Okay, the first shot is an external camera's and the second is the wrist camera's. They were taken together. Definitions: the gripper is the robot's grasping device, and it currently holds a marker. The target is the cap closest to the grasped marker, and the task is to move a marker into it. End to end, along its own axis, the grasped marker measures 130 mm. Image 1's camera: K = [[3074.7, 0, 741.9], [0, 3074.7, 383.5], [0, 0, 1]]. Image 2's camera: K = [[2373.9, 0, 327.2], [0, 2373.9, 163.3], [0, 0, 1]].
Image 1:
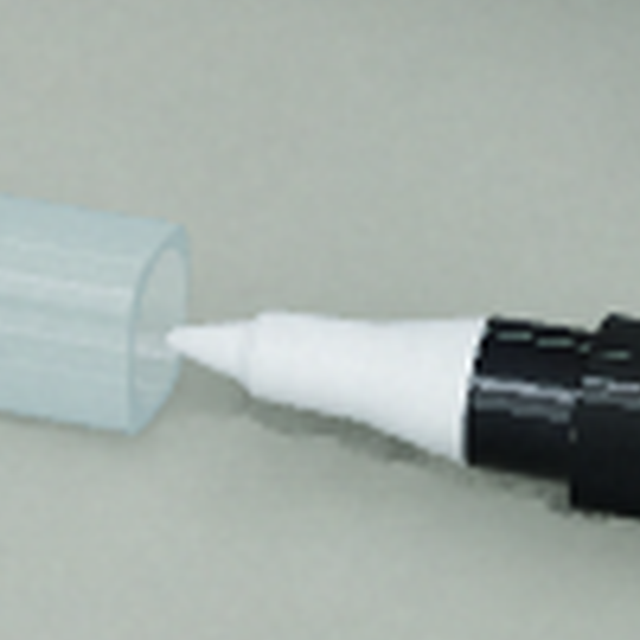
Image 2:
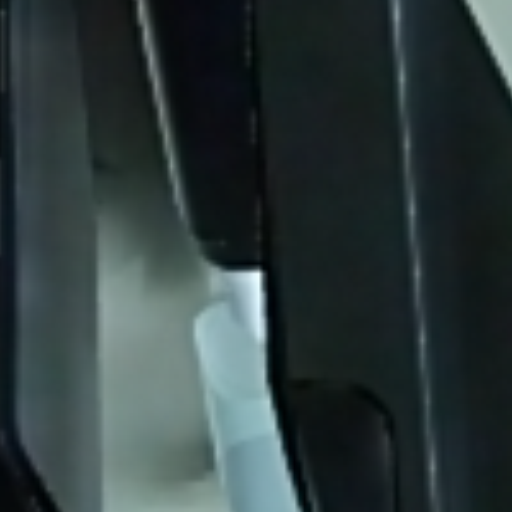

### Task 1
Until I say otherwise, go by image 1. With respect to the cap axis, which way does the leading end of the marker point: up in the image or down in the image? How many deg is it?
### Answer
0 degrees
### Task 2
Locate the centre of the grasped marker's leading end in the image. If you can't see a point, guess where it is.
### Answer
[166, 337]
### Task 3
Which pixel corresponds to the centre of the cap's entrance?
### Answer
[159, 328]
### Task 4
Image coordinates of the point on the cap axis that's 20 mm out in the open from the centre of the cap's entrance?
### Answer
[518, 388]
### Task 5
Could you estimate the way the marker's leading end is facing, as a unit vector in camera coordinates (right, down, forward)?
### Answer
[-0.98, -0.17, 0.07]
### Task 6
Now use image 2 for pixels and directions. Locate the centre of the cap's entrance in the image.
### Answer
[259, 344]
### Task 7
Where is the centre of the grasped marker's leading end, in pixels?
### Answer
[260, 337]
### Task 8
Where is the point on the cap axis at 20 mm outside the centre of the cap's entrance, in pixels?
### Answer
[243, 221]
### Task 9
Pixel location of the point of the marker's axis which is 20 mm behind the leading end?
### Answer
[241, 212]
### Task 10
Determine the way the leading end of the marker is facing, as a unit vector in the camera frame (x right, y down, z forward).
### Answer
[0.05, 0.56, 0.83]
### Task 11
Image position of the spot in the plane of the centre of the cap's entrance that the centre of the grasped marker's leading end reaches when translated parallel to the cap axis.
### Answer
[260, 339]
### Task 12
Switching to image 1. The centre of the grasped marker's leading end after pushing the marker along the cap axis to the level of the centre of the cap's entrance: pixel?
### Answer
[158, 336]
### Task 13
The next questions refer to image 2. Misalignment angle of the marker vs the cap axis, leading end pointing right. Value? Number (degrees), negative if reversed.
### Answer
1
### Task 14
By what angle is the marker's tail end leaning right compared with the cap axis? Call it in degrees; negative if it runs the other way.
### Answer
-1
